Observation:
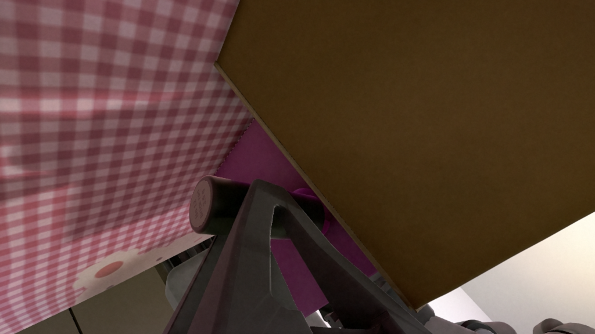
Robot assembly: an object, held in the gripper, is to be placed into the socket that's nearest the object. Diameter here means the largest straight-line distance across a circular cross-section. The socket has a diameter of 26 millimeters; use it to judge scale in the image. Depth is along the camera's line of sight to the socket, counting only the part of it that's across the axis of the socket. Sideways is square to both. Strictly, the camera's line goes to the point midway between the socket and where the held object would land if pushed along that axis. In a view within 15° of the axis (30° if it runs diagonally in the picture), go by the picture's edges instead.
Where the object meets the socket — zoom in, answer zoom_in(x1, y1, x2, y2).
zoom_in(180, 114, 400, 334)
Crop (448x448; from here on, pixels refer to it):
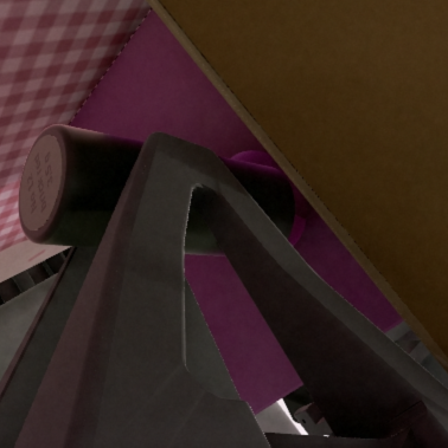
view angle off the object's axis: 47.1°
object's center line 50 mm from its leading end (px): (58, 184)
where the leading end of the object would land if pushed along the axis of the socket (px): (273, 205)
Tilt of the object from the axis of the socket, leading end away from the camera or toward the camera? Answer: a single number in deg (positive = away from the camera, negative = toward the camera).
-5.3
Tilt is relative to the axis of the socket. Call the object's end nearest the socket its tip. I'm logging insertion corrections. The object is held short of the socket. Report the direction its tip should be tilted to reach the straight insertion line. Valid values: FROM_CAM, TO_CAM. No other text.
FROM_CAM
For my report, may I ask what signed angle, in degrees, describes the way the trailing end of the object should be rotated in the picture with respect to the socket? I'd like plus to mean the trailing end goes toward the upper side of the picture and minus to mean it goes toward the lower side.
-25.1°
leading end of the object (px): (261, 211)
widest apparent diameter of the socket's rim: 108 px
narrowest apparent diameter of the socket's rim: 87 px
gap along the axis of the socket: 5.4 mm
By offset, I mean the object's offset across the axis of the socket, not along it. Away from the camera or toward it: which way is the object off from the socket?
toward
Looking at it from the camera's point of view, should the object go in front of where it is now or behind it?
behind
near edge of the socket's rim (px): (298, 181)
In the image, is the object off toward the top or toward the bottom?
Bottom
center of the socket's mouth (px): (258, 203)
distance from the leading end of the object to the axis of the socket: 4.2 mm
